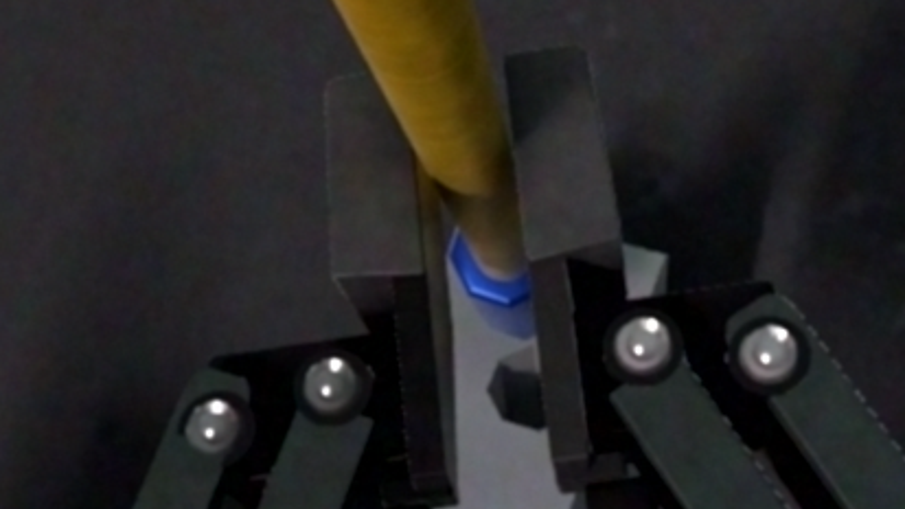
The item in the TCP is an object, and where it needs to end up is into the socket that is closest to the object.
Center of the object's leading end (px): (522, 293)
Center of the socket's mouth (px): (536, 387)
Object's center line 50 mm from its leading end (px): (500, 238)
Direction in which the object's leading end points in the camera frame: [0.03, 0.04, 1.00]
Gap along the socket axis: 15.8 mm
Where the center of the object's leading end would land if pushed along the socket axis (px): (527, 345)
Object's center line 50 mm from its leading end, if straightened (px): (501, 76)

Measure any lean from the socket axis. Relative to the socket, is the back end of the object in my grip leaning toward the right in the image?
No

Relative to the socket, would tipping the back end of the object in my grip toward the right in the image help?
Yes

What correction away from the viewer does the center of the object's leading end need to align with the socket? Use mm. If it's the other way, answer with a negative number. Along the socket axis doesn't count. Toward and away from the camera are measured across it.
-8.1

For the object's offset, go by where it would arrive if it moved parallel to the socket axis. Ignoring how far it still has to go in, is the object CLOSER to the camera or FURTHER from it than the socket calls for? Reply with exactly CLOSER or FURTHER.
FURTHER

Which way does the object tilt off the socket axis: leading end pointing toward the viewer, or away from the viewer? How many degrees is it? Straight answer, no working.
Away, 25°
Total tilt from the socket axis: 25°
